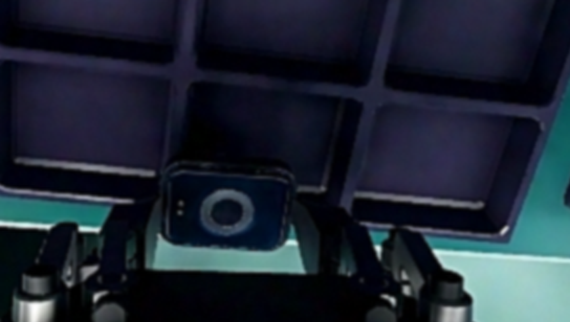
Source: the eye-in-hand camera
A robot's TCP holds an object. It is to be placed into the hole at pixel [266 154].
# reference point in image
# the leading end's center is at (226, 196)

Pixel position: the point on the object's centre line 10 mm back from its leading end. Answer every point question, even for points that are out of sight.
(227, 211)
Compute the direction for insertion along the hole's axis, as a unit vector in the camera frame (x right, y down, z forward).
[-0.03, -0.37, 0.93]
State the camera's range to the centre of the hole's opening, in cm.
23.5 cm
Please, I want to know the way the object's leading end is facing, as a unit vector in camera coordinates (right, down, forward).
[-0.02, -0.37, 0.93]
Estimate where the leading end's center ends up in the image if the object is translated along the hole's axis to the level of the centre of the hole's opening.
(225, 187)
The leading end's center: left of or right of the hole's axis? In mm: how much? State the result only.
18 mm left
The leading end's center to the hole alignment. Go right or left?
Right
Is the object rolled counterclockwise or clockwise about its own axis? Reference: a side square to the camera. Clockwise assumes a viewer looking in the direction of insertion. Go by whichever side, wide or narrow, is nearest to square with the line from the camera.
Clockwise
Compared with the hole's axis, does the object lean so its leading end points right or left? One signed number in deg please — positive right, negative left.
0
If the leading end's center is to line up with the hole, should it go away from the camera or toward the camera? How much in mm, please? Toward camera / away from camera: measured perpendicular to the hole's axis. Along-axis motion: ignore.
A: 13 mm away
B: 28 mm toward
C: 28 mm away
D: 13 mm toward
D
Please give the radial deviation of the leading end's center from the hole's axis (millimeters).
22
